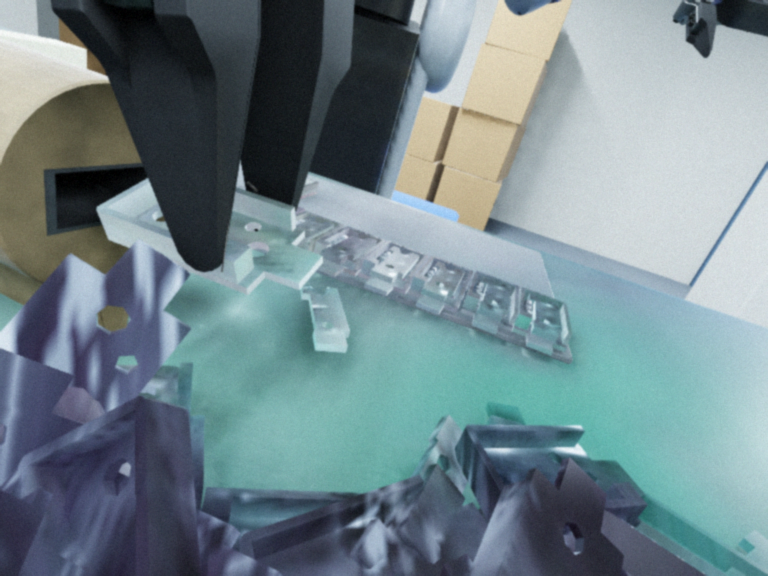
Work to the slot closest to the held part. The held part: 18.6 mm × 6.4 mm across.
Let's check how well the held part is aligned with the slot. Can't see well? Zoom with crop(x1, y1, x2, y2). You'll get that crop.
crop(0, 30, 400, 430)
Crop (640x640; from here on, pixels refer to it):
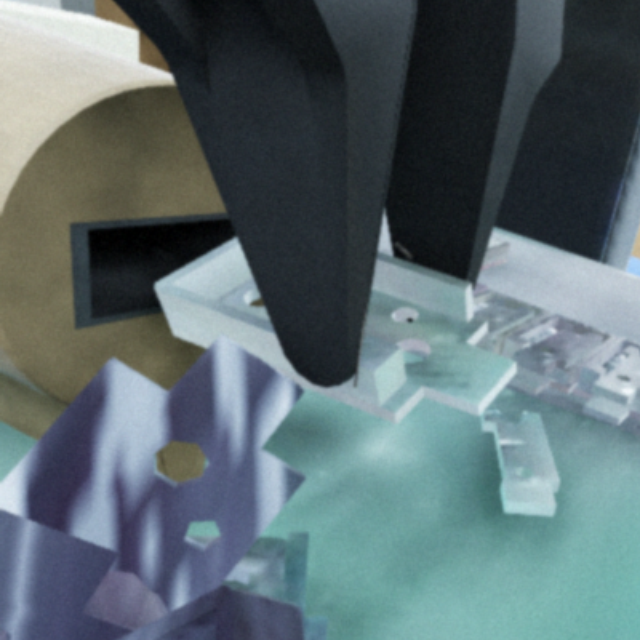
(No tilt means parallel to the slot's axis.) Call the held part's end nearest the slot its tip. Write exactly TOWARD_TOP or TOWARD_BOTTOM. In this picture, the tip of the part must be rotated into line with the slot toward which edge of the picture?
TOWARD_TOP
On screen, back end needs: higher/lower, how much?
Lower, 3°
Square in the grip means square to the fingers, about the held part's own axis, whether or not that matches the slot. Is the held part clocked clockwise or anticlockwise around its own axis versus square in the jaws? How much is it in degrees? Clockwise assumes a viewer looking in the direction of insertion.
anticlockwise, 20°
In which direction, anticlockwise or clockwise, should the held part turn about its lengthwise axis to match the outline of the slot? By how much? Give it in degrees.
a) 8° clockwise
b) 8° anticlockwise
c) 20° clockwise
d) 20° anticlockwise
c
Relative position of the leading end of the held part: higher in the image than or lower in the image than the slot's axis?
higher
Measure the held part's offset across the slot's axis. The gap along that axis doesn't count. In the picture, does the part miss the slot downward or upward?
It misses upward in the picture.
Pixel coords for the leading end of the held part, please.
(223, 271)
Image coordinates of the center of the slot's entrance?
(182, 263)
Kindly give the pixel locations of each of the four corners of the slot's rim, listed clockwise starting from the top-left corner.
(87, 229), (257, 216), (253, 288), (91, 319)
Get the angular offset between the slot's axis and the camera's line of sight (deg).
44°
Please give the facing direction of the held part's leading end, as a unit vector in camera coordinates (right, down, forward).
[-0.92, -0.33, 0.22]
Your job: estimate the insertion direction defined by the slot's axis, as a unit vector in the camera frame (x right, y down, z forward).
[-0.90, -0.38, 0.22]
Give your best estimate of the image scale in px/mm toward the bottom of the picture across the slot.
8.1
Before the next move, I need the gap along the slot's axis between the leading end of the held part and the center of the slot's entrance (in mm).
6.0 mm
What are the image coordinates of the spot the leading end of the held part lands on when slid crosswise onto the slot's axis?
(219, 279)
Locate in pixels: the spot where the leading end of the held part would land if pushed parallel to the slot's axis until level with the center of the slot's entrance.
(185, 255)
